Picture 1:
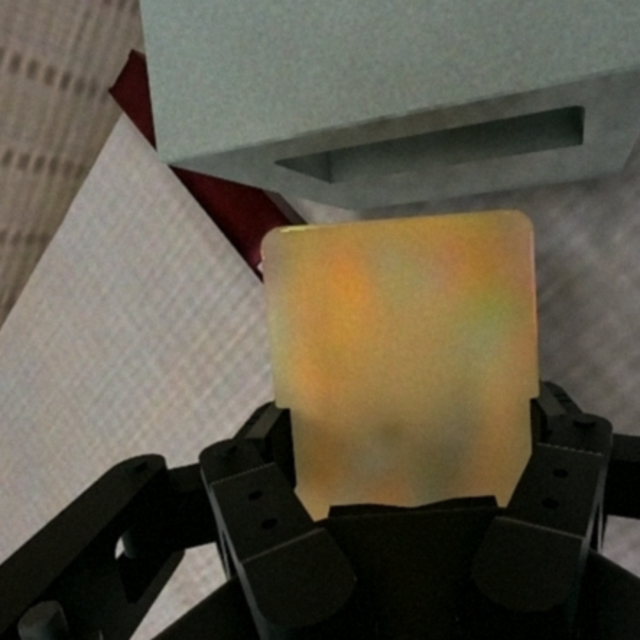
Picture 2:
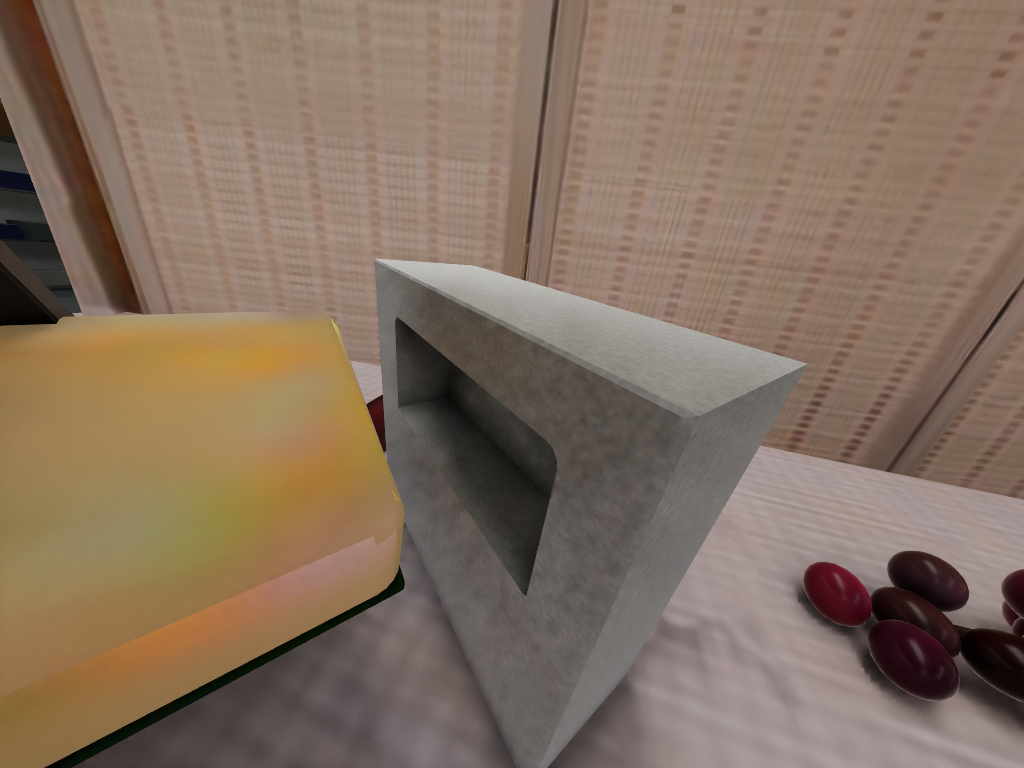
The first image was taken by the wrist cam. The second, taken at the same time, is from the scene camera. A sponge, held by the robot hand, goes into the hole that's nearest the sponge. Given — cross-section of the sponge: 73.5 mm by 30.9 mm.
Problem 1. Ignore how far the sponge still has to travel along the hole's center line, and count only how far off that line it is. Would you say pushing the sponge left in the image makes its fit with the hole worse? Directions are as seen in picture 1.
Yes

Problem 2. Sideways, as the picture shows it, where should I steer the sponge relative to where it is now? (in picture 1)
Further right

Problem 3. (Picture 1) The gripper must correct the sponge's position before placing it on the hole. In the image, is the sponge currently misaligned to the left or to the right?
To the left

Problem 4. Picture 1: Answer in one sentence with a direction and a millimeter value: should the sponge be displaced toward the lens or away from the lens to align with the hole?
It should be displaced 9.1 mm toward the lens.

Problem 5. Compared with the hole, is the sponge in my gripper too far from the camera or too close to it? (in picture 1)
It's too far from the camera.

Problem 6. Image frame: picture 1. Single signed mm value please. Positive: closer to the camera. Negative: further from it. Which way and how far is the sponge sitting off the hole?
-9.1
